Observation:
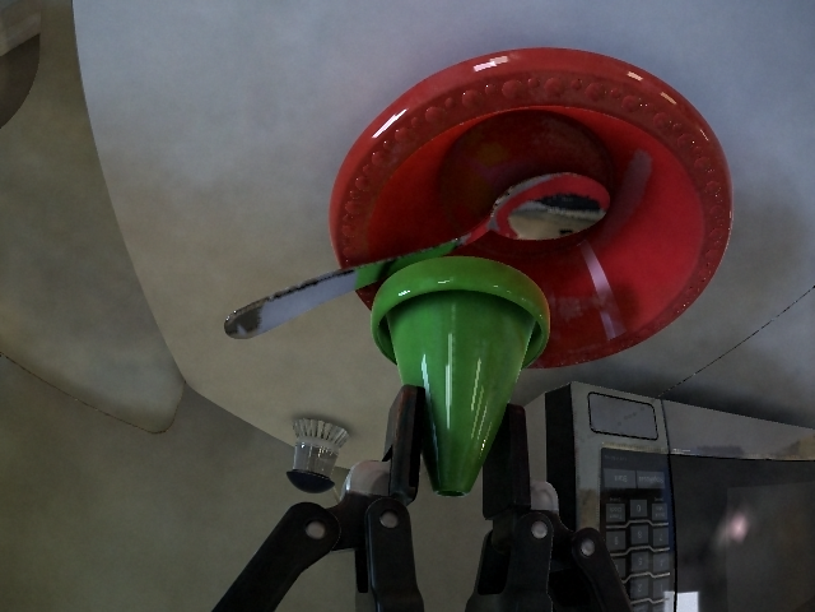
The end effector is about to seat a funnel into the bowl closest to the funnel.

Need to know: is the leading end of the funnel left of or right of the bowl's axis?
Left
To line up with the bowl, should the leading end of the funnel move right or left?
Right
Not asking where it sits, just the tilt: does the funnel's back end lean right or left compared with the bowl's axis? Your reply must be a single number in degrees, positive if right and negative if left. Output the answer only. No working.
1
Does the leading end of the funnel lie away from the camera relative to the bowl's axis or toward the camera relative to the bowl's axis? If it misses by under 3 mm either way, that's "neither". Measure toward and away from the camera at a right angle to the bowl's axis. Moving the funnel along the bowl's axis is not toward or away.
Away
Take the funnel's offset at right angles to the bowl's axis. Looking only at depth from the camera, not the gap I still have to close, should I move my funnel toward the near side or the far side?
Toward the near side.
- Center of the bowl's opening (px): (538, 272)
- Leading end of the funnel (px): (460, 316)
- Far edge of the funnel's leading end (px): (466, 360)
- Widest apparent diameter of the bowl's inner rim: 366 px
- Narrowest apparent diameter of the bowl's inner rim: 274 px
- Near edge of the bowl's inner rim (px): (546, 88)
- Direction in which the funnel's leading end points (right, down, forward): [0.11, -0.79, 0.61]
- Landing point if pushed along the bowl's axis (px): (461, 312)
